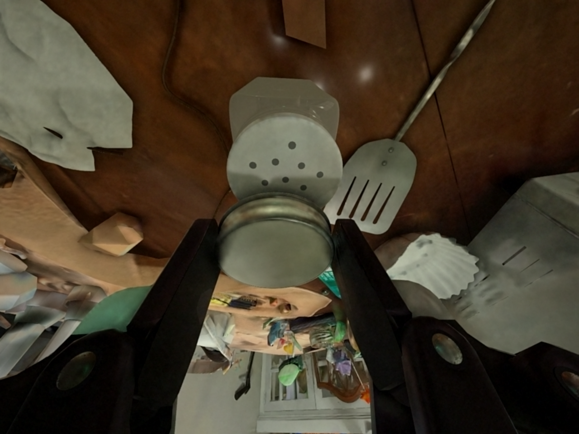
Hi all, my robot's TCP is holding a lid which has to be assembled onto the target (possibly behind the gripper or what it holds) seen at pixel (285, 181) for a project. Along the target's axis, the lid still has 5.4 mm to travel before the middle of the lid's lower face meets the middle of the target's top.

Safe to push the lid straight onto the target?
No. Shift the lid 3.6 mm right and 23.1 mm closer to the camera. Then slide it straight on.
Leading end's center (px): (276, 237)
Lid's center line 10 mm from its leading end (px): (275, 258)
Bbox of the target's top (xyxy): [225, 116, 342, 222]
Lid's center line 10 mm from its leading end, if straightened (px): (275, 258)
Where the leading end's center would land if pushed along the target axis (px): (276, 228)
